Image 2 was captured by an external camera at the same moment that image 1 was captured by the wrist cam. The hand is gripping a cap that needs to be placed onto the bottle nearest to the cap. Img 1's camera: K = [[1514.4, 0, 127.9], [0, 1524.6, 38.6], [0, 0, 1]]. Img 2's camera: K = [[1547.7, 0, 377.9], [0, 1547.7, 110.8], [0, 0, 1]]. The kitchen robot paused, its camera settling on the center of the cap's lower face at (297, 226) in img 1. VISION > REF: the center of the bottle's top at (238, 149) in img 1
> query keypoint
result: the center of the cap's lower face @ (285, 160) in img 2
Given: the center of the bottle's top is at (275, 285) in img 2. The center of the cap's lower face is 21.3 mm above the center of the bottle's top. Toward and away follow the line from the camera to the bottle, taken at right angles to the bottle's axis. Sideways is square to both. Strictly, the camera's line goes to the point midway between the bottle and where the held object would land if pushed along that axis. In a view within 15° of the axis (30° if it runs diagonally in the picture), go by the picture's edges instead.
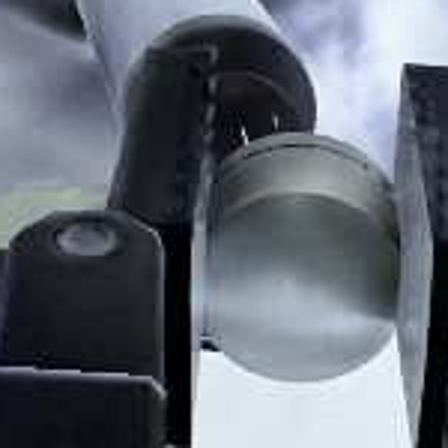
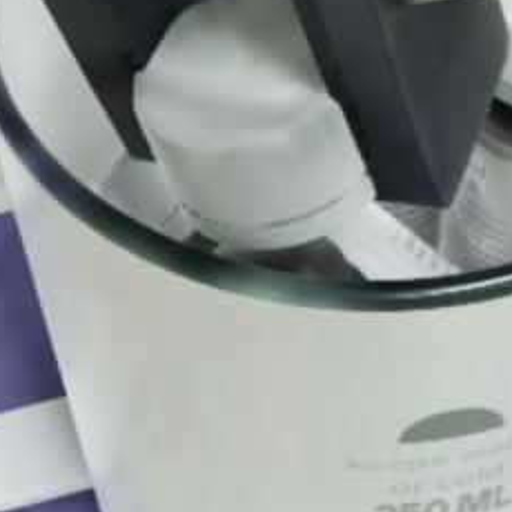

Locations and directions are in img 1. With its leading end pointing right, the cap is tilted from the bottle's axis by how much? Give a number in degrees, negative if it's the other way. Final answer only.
13

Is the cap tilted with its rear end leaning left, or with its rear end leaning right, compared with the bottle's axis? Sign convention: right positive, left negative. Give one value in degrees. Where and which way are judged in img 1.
-13
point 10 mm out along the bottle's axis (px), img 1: (257, 185)
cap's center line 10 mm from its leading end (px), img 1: (298, 273)
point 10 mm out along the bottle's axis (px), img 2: (271, 228)
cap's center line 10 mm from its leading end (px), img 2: (256, 86)
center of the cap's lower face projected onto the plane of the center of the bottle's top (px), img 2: (293, 286)
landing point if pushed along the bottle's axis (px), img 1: (253, 145)

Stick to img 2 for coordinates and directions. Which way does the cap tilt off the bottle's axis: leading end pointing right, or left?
right

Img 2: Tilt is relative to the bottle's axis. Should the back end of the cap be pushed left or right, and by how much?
Right, 13°

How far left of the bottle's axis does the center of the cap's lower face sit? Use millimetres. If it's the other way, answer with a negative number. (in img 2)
-1.8

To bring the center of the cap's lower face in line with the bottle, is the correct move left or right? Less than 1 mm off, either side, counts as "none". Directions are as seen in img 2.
left
